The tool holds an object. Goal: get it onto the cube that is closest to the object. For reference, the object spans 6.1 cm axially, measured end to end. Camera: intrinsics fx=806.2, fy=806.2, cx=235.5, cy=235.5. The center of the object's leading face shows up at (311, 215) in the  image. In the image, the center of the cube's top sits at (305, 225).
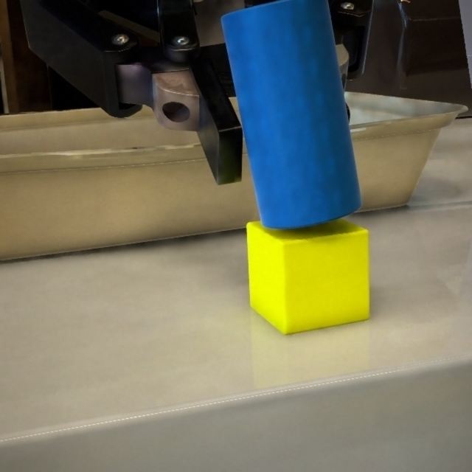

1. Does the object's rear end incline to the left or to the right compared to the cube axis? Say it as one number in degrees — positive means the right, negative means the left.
-10
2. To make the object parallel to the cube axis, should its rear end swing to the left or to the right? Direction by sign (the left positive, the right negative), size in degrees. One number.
-10
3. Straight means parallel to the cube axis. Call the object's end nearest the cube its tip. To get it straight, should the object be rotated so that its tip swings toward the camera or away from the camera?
Away from the camera
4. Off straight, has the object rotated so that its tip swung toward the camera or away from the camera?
Toward the camera
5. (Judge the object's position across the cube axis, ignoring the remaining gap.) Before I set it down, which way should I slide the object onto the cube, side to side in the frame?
Left
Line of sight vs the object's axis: 79°
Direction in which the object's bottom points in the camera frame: [0.21, 0.96, 0.20]
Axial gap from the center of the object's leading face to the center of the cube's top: 4.0 mm
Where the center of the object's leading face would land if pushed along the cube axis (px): (312, 228)
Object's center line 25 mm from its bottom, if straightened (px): (309, 130)
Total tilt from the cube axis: 10°
